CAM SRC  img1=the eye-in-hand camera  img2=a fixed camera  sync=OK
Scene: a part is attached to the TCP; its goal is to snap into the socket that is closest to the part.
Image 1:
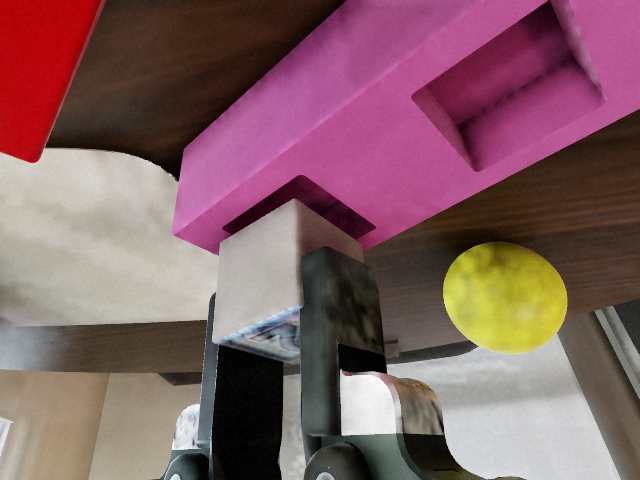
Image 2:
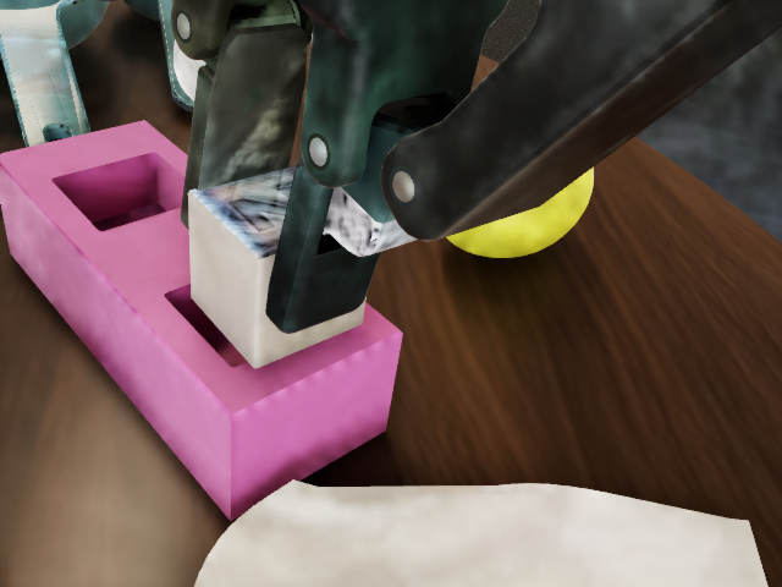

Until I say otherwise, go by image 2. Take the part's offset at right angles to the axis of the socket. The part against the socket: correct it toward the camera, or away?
away
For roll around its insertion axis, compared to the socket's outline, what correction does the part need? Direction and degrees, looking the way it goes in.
Counterclockwise 2°
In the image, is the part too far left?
No
